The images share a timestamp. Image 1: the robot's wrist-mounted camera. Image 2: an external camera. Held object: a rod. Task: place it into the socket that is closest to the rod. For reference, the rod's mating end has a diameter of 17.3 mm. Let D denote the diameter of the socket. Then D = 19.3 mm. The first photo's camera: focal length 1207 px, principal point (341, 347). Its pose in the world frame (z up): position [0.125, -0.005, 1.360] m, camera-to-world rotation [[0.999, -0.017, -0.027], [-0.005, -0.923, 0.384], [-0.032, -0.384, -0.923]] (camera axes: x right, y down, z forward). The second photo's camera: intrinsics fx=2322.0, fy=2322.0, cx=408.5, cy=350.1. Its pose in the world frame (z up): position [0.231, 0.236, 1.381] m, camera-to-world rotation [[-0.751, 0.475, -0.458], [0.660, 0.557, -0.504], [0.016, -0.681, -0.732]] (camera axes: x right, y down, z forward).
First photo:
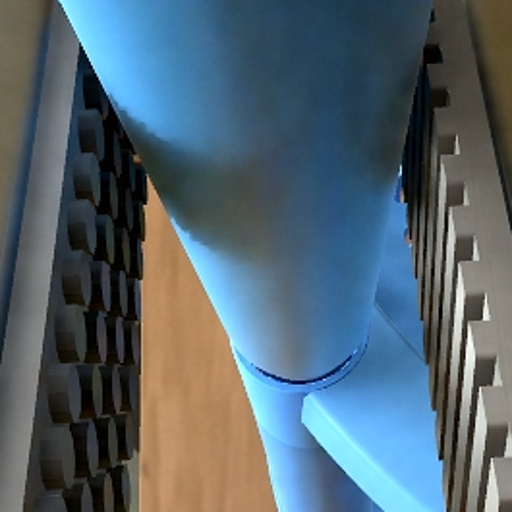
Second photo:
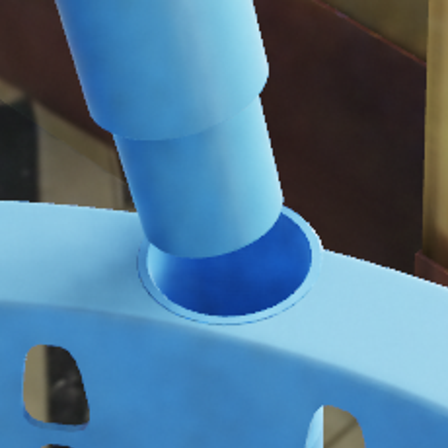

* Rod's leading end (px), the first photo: (299, 326)
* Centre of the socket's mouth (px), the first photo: (300, 327)
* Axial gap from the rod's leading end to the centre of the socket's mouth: 5.4 mm
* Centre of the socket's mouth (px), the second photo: (229, 257)
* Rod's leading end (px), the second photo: (213, 216)

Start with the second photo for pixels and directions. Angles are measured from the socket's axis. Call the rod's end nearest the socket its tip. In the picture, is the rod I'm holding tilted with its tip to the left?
No

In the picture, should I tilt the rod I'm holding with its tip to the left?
Yes

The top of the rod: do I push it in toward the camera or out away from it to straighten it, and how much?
In toward the camera, 10 degrees

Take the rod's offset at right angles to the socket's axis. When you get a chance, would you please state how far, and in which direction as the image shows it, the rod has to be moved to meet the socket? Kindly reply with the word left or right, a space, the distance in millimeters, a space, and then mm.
right 1.6 mm

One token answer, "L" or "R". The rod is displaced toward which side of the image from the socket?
L
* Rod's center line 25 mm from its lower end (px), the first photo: (295, 294)
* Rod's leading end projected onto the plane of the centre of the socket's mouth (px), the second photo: (215, 248)

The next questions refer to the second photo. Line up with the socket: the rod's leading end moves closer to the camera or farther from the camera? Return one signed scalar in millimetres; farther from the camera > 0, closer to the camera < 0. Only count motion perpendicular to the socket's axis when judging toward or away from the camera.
-1.6
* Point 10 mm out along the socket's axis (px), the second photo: (226, 197)
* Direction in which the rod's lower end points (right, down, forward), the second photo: [0.17, 0.77, 0.61]
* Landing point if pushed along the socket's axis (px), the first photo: (302, 340)
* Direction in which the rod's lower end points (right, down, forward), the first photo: [-0.01, 0.16, 0.99]
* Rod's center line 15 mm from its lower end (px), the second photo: (185, 112)
